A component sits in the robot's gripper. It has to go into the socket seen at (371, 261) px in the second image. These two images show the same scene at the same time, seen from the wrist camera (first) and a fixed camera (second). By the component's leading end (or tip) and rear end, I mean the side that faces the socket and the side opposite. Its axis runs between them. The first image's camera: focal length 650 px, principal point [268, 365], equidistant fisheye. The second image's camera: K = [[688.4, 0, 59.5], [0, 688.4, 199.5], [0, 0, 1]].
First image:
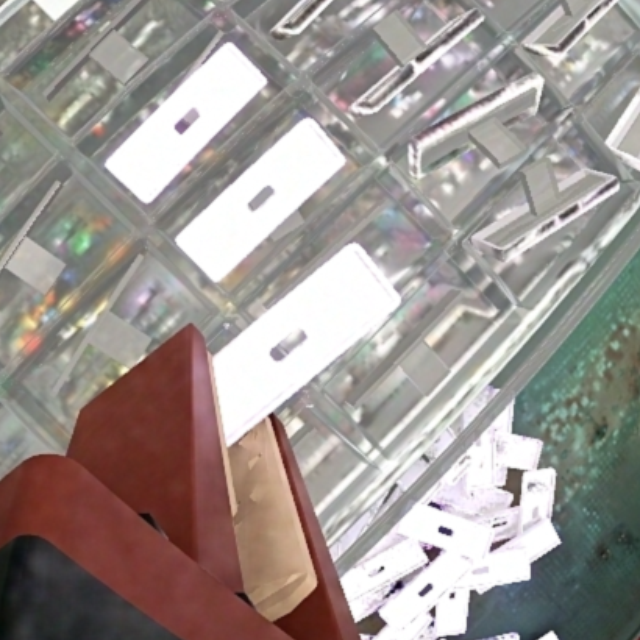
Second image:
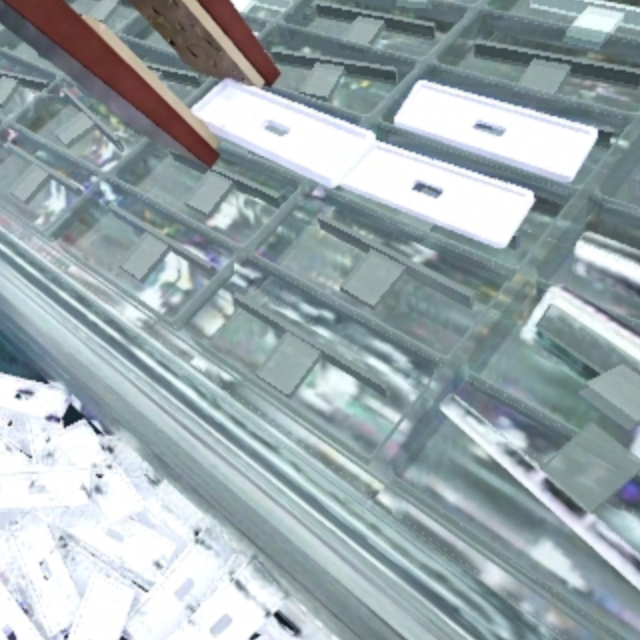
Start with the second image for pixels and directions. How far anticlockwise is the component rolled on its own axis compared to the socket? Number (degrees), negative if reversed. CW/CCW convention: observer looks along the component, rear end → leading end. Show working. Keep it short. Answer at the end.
Across its leading end, its midline runs from [254, 153] to [297, 113]
Matched to the socket, that would run from [257, 154] to [295, 112]
So it's rolled about 5° clockwise
So: -5
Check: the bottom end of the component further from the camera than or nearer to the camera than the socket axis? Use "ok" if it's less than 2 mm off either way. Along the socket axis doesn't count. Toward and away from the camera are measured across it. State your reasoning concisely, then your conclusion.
The second image: leading end at [276, 133], socket at [371, 261]
The first image: leading end at [287, 344], socket at [348, 272]
Let g be the gap along the axis, d the offset away from the second image's camera, and s the offset to the right in the second image
s ≈ -15.0 mm
In the second image it looks 24.0 mm out along the axis: 0.59 g + 0.8 d + 0.07 s = 24.0
In the first image it looks -12.9 mm out along the axis: 0.22 g - 0.85 d + 0.47 s = -12.9
Solving: g = 24.5 mm, d = 13.2 mm
So: further
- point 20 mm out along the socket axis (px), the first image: [373, 263]
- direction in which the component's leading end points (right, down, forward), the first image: [-0.08, -0.16, 0.98]
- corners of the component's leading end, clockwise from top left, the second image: [190, 123], [230, 87], [380, 146], [333, 191]
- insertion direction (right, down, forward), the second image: [0.32, 0.66, 0.68]
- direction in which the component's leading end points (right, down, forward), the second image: [0.42, 0.64, 0.65]
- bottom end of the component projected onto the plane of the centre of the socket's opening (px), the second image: [288, 215]
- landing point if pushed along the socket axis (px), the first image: [273, 340]
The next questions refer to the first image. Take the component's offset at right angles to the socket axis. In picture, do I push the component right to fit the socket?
Yes
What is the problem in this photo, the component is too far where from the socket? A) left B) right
A
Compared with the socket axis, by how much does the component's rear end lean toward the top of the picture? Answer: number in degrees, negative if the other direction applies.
-6
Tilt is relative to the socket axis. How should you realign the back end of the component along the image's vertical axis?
Tilt it up
